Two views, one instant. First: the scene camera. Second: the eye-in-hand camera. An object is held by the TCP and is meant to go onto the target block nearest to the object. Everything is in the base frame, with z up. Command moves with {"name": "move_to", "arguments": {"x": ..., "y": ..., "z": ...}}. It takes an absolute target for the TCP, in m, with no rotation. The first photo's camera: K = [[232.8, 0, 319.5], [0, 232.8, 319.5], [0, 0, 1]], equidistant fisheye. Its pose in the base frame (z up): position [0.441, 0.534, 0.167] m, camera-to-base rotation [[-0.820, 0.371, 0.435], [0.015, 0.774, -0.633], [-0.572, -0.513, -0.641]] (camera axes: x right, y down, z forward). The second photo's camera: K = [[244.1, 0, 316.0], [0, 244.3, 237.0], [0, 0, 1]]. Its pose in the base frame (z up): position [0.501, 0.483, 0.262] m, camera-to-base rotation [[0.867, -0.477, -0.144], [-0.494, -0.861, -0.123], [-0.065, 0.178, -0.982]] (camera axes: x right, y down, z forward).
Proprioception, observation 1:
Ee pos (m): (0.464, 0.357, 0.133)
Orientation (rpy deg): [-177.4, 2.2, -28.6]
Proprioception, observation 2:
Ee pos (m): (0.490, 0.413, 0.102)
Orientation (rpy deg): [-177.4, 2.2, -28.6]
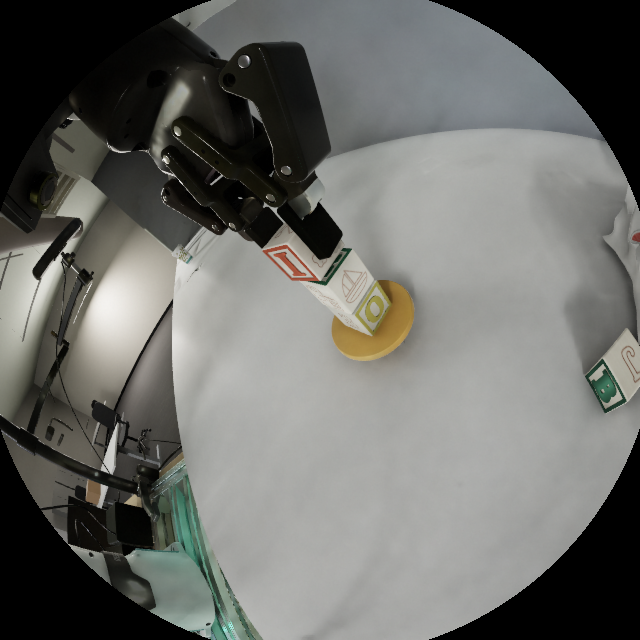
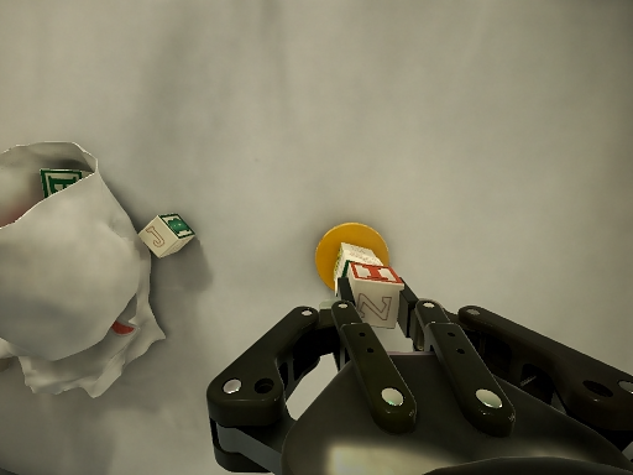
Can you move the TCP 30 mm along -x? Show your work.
Now at (0.490, 0.413, 0.102)
Move by (-0.030, 0.000, 0.000)
x: 0.490 - 0.030 = 0.460
y: 0.413 + 0.000 = 0.413
z: 0.102 + 0.000 = 0.102
Final answer: {"name": "move_to", "arguments": {"x": 0.460, "y": 0.413, "z": 0.102}}

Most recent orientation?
[-177.4, 2.2, -28.6]
